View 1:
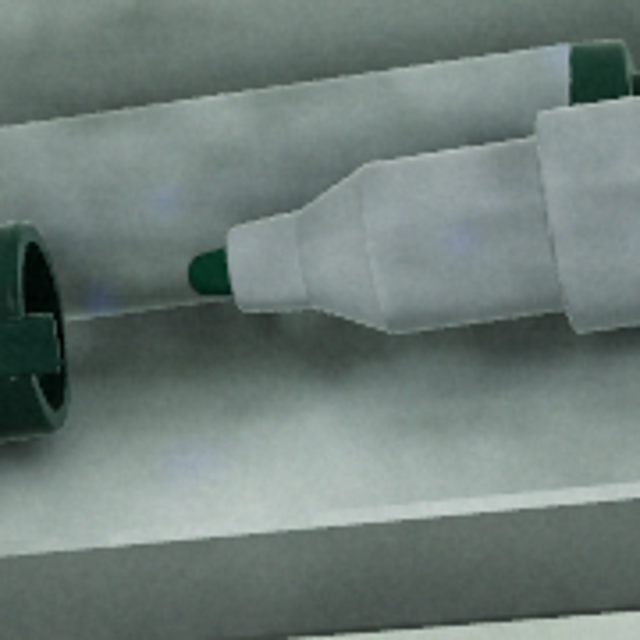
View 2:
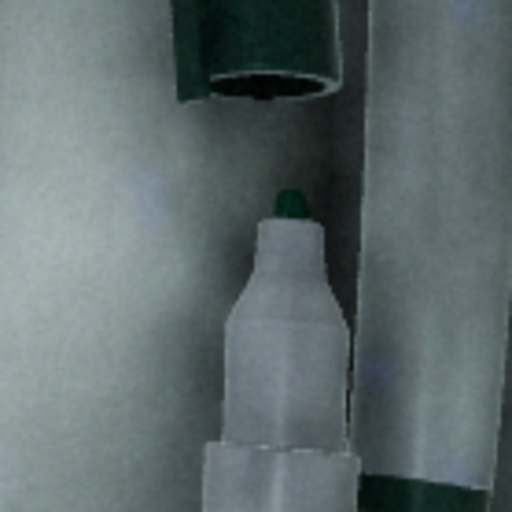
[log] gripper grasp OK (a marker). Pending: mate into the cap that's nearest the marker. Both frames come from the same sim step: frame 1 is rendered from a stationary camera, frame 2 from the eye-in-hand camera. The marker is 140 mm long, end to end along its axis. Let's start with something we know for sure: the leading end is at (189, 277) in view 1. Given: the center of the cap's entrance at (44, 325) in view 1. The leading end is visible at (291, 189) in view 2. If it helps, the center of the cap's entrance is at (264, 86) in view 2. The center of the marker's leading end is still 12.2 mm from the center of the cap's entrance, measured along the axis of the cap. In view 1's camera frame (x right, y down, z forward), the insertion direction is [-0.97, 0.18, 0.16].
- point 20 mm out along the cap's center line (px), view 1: (285, 288)
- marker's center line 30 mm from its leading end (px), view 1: (556, 222)
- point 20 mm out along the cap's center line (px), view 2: (273, 256)
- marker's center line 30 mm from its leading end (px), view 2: (282, 448)
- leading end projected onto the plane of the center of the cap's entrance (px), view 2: (285, 86)
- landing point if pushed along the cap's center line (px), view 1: (44, 300)

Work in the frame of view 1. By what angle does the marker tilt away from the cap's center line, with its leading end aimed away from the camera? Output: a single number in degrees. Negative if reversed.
5

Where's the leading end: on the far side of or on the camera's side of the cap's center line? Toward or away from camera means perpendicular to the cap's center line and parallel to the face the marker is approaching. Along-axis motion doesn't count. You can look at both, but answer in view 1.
far side

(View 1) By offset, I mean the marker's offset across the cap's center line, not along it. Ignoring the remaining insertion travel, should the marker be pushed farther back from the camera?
No.

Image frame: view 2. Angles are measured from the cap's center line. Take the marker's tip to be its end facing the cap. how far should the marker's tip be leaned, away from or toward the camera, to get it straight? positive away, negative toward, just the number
-4°

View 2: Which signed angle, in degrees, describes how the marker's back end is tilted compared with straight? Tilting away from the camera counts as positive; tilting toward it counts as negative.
-4°
